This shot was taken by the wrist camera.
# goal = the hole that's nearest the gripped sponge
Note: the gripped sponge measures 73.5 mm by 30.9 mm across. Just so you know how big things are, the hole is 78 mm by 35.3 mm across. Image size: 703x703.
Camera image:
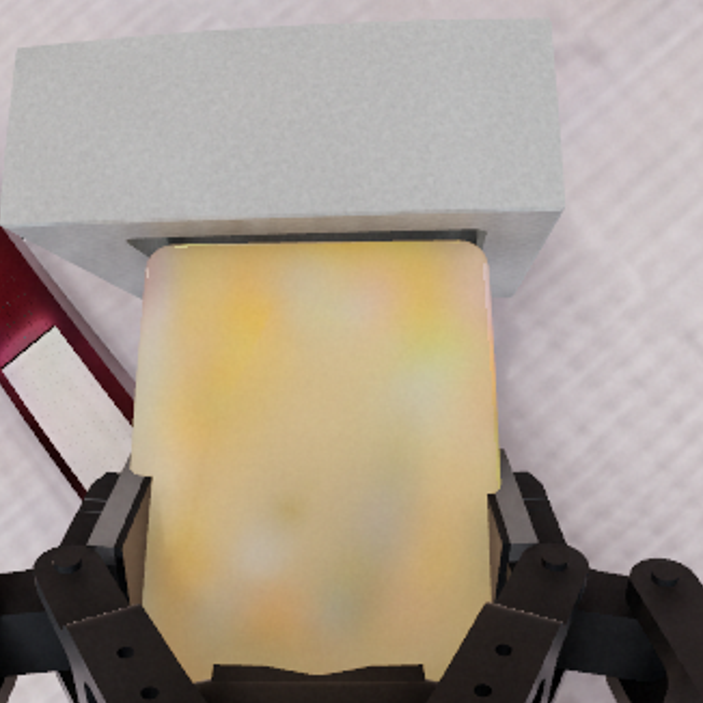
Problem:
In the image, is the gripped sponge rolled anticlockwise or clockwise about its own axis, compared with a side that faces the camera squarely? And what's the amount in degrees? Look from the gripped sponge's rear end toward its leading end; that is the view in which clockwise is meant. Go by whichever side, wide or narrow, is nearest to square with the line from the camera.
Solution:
3.8 degrees anticlockwise
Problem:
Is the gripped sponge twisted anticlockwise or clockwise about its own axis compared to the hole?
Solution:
Clockwise
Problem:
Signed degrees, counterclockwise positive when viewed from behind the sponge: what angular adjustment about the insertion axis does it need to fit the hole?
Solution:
+3.1
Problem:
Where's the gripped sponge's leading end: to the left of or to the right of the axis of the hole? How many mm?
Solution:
2 mm right
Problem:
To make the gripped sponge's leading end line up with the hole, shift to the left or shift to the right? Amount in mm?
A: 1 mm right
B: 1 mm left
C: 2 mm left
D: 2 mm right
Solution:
C
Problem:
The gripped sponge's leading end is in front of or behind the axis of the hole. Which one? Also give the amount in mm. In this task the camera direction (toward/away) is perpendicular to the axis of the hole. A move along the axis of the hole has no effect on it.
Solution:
Hard to tell from this view: somewhere between 4 mm in front and 6 mm behind. I'd look again from closer, or from another side.
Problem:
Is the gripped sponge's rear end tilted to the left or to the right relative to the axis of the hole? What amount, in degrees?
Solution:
0.8 degrees left
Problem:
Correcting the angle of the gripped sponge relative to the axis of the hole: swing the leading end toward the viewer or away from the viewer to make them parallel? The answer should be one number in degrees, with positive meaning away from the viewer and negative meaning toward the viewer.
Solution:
-12.5
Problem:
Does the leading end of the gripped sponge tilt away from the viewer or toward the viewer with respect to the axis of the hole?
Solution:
Away
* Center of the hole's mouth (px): (310, 250)
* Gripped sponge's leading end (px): (318, 267)
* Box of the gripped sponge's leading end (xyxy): [157, 236, 476, 293]
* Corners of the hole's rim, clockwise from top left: (121, 238), (488, 228), (478, 262), (166, 269)
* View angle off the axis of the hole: 78.0 degrees
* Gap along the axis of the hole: 4 mm
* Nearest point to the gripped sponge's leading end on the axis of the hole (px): (310, 266)
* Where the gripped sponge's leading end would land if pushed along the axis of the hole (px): (318, 251)
